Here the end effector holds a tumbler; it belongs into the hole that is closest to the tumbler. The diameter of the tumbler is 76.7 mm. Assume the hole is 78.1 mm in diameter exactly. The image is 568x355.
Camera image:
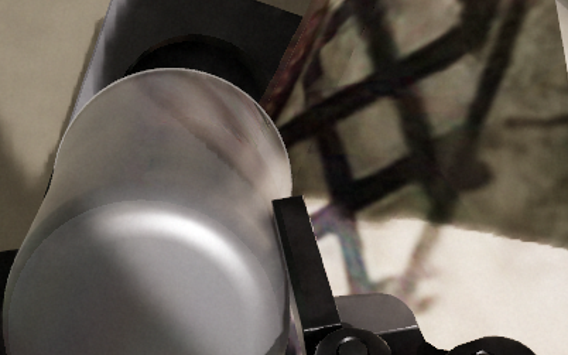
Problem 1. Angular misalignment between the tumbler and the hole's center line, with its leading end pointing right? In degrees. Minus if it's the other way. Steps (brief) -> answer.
Leading end at (172, 186)
50 mm back along its center line: (163, 234)
If it were straight, that would be at (181, 206)
The difference has a component of 18.3 px left
At about 3.93 px/mm, that's 18.3 / 3.93 = 4.7 mm
Its rear end leans asin(4.7 / 50) = 5° that way, so its leading end points right
=> 5
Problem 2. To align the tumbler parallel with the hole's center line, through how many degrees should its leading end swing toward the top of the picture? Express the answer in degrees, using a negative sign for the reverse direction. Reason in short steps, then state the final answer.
Leading end at (172, 186)
50 mm back along its center line: (163, 234)
If it were straight, that would be at (181, 206)
The difference has a component of 28.4 px toward the bottom of the picture
At about 3.94 px/mm, that's 28.4 / 3.94 = 7.2 mm
Its rear end leans asin(7.2 / 50) = 8° that way, so its leading end points toward the top of the picture
=> -8
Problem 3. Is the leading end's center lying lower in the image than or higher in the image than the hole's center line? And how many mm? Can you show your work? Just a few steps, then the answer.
Leading end at (172, 186), hole at (195, 116)
Gap along the axis ≈ 111.6 mm
Pushed straight in, it lands at (161, 163)
Its miss has a component of 46.9 px toward the bottom of the picture
Scale that way ≈ 2.1 px/mm
Offset = 46.9 / 2.1 = 22.3 mm
=> Lower, 22.3 mm
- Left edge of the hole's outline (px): (112, 116)
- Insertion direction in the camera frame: [-0.08, 0.00, 1.00]
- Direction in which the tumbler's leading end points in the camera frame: [0.01, -0.14, 0.99]
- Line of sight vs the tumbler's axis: 14°
